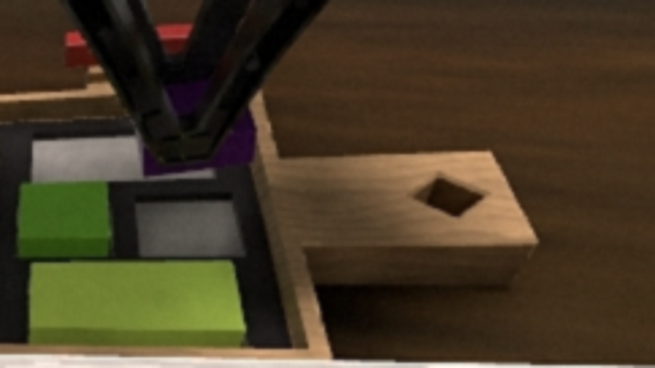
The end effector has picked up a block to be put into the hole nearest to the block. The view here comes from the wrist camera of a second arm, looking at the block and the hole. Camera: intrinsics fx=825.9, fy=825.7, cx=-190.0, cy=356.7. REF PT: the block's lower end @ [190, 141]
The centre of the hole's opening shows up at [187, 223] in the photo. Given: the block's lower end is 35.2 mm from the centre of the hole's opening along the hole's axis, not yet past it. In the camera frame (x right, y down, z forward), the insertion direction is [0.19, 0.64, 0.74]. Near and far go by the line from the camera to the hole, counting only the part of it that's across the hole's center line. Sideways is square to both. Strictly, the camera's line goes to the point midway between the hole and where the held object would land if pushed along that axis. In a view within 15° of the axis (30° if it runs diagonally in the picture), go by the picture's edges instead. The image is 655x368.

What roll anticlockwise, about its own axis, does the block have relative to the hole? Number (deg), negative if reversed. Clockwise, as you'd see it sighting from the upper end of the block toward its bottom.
+2
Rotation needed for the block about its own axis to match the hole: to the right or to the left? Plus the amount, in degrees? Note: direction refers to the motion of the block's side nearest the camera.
Left, 2°
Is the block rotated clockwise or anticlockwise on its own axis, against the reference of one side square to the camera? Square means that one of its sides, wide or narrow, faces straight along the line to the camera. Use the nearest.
Anticlockwise
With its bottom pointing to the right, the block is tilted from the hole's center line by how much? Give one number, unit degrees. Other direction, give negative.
+6
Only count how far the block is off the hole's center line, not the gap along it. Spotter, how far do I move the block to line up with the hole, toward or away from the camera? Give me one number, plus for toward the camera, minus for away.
-6.6 mm
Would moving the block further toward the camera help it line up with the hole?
No
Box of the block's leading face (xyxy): [133, 104, 253, 179]
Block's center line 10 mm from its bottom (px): [191, 110]
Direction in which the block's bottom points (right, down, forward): [0.29, 0.64, 0.72]
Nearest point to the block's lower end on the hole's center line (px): [206, 128]
